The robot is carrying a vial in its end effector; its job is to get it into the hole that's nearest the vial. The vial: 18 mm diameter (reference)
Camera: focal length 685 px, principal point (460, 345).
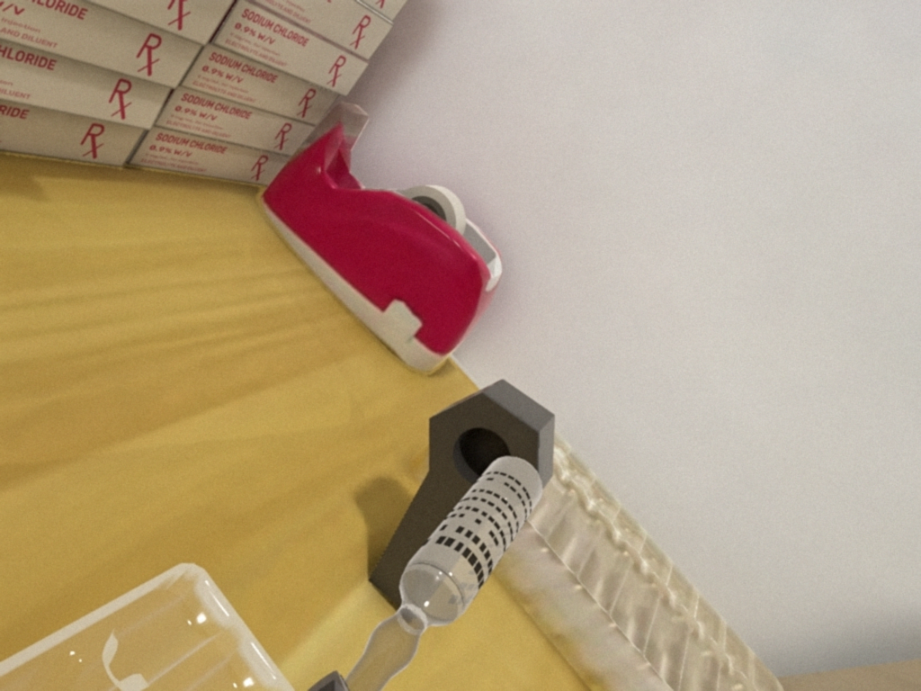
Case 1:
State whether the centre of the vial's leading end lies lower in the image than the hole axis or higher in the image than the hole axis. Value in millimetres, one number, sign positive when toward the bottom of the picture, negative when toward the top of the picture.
2.8

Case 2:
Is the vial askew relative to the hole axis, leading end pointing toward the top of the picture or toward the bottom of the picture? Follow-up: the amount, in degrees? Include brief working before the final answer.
Leading end at (516, 480)
50 mm back along its center line: (436, 587)
If it were straight, that would be at (456, 551)
The difference has a component of 42.7 px toward the bottom of the picture
At about 3.92 px/mm, that's 42.7 / 3.92 = 10.9 mm
Its rear end leans asin(10.9 / 50) = 13° that way, so its leading end points toward the top of the picture
Answer: Up, 13 degrees

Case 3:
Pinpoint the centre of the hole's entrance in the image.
(481, 457)

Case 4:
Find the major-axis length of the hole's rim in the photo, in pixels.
62 px

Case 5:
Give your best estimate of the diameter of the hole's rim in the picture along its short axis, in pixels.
55 px

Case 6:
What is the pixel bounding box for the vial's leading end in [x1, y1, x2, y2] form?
[490, 454, 544, 505]

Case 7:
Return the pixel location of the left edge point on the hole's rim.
(452, 454)

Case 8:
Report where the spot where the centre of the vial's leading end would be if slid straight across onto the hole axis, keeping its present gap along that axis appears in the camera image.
(473, 465)

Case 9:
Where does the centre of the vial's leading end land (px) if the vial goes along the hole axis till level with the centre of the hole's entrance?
(523, 471)
